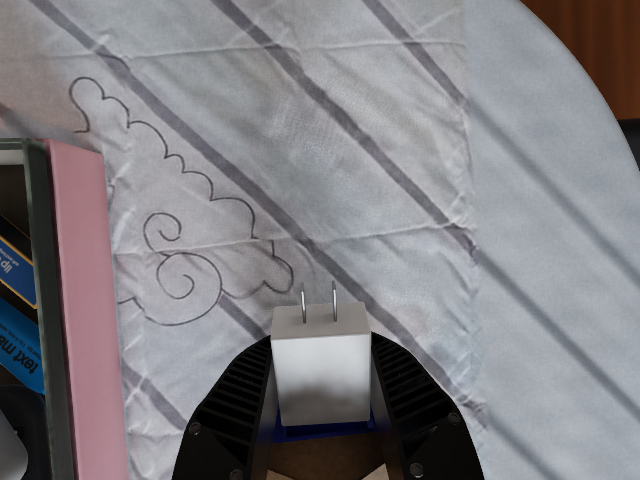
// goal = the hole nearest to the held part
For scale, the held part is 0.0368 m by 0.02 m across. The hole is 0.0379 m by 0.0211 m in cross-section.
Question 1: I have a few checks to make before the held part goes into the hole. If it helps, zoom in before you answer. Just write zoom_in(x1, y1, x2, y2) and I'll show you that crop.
zoom_in(180, 210, 420, 450)
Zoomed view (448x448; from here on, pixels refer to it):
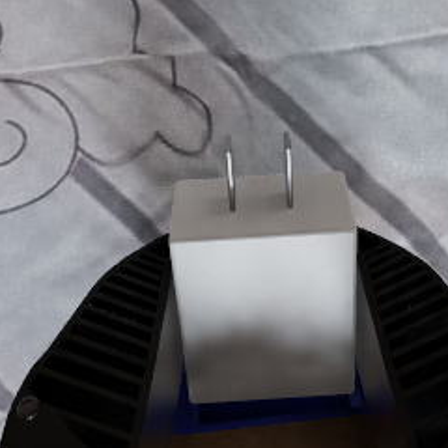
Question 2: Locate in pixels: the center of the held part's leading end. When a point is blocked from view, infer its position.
(270, 364)
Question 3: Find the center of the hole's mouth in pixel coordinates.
(273, 381)
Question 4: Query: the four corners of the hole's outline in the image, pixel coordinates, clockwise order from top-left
(193, 359), (344, 342), (362, 406), (193, 425)
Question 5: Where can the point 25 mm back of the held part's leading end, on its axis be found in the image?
(265, 283)
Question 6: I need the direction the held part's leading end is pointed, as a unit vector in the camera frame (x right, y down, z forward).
[0.05, 0.90, 0.44]
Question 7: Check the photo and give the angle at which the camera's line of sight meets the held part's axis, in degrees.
40.5°
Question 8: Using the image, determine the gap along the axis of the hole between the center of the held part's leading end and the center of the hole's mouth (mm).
5 mm
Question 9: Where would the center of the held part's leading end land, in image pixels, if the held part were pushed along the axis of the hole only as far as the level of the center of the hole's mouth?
(271, 381)
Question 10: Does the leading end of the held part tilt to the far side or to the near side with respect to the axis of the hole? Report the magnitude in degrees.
far side, 9.1°
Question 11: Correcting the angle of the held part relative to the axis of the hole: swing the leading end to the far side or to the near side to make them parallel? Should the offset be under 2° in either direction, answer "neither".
near side
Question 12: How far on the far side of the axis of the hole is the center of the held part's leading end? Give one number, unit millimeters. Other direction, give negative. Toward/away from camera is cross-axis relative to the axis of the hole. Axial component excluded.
0
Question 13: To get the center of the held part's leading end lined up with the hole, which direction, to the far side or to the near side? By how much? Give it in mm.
0 mm
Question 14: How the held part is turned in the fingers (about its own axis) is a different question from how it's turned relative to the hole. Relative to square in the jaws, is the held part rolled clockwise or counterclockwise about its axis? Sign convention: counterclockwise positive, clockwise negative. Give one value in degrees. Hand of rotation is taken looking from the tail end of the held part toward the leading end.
0.8
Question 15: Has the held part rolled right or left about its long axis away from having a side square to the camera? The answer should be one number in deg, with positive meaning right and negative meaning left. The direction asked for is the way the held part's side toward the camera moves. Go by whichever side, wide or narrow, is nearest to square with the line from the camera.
0.0
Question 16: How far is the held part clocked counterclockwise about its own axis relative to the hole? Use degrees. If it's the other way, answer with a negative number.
-3.1
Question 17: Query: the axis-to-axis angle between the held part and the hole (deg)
9.1°
